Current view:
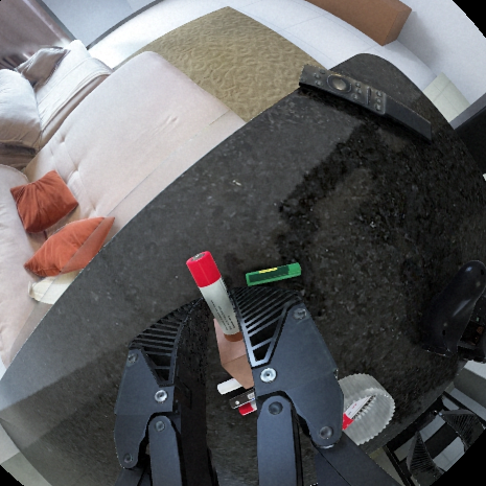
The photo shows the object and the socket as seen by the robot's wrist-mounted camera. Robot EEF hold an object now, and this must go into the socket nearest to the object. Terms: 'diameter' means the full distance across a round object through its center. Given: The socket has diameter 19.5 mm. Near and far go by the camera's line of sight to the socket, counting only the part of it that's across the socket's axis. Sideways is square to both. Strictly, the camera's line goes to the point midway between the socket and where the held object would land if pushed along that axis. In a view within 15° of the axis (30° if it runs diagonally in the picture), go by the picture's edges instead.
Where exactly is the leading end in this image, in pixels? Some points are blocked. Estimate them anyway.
(233, 327)
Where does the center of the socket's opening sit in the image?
(238, 328)
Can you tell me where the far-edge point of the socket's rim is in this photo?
(232, 320)
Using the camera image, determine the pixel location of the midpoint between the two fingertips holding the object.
(216, 291)
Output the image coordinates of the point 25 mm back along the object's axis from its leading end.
(216, 294)
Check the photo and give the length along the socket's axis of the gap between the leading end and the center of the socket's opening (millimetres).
1.6 mm
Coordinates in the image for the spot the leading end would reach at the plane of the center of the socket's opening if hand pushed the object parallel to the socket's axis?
(235, 328)
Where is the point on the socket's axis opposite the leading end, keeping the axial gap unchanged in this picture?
(237, 327)
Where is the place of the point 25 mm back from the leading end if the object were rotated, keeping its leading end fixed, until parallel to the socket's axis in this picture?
(213, 299)
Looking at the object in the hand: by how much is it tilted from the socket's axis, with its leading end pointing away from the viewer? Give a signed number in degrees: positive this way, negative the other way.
-8
